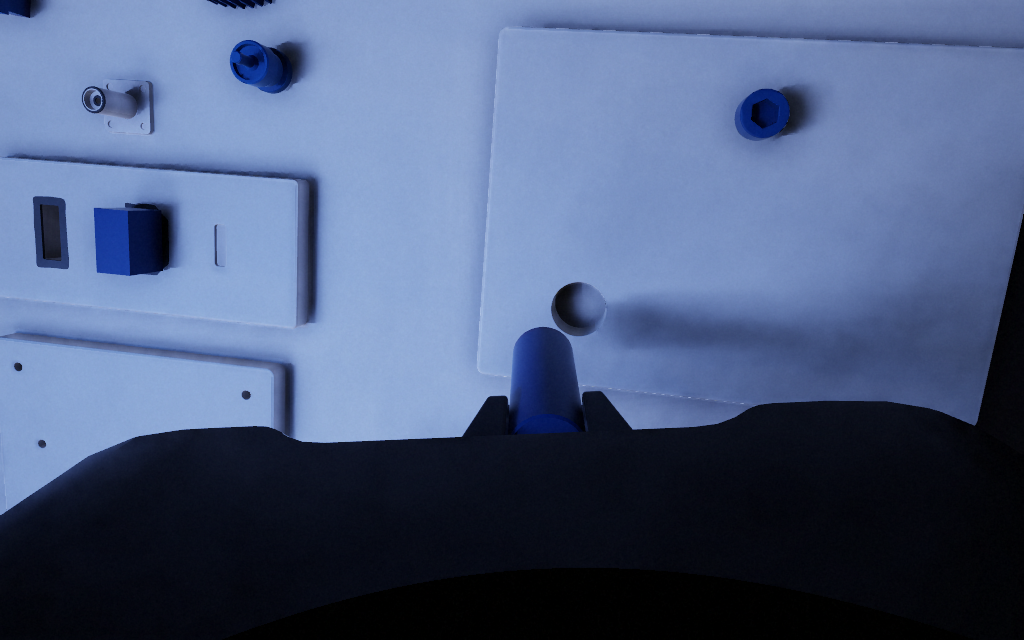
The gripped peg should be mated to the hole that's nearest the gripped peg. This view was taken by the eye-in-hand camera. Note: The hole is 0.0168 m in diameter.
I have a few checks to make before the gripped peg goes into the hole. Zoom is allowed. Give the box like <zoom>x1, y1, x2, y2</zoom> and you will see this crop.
<zoom>420, 200, 680, 460</zoom>
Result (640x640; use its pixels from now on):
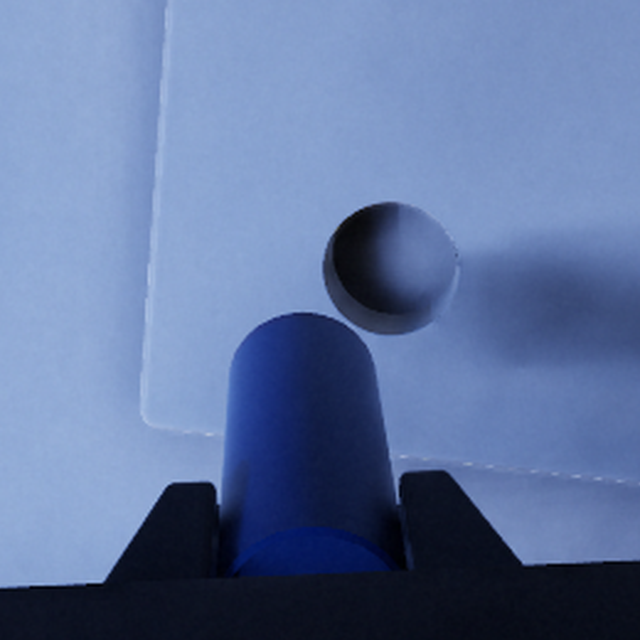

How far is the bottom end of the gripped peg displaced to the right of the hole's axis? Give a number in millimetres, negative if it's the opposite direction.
-8

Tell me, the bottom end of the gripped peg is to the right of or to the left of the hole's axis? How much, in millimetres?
left, 8 mm

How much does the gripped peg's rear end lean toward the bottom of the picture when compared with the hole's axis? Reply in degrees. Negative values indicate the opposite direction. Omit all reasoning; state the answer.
9.3

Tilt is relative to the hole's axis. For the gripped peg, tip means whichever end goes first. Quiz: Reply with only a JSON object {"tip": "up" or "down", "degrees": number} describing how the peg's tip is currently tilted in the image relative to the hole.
{"tip": "up", "degrees": 9.3}

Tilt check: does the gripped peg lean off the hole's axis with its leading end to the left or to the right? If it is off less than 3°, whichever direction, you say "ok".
left

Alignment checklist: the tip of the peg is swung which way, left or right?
left

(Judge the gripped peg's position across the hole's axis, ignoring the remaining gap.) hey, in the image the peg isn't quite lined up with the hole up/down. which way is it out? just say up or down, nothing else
down

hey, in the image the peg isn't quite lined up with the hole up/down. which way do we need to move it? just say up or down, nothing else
up
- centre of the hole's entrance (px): (390, 269)
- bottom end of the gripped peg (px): (302, 379)
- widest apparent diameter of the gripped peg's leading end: 148 px
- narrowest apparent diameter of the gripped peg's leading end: 136 px
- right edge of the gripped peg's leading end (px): (376, 379)
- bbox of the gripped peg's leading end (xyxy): [228, 310, 376, 447]
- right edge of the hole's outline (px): (458, 270)
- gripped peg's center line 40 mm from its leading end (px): (310, 563)
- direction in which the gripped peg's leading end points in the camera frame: [0.03, -0.33, 0.94]
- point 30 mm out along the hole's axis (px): (378, 314)

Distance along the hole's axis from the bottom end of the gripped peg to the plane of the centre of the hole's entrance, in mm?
Unclear when looking along the axis: probably 27 to 48 mm. A side view would help.
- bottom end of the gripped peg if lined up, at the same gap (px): (377, 317)
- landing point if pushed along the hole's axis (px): (326, 322)
